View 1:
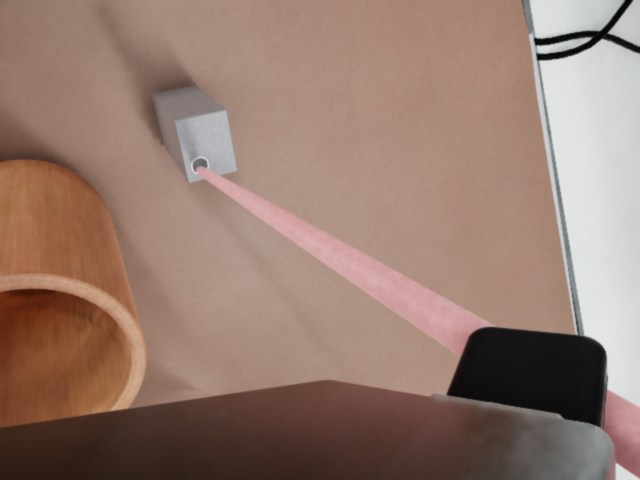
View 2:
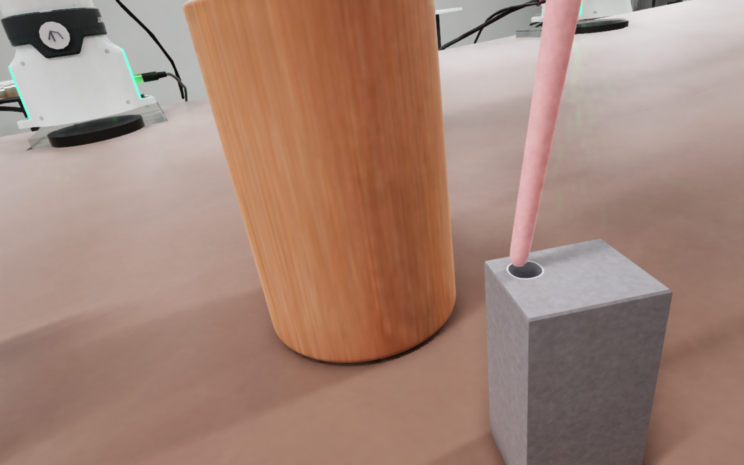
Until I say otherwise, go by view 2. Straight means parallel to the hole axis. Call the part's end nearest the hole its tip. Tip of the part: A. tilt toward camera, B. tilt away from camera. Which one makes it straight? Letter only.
A
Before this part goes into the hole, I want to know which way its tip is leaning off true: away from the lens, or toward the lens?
Away from the lens
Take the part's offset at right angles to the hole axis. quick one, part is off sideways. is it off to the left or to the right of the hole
to the left
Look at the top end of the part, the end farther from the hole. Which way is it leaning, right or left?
Right
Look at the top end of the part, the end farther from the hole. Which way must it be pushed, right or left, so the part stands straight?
Left
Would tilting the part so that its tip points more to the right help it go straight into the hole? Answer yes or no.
yes
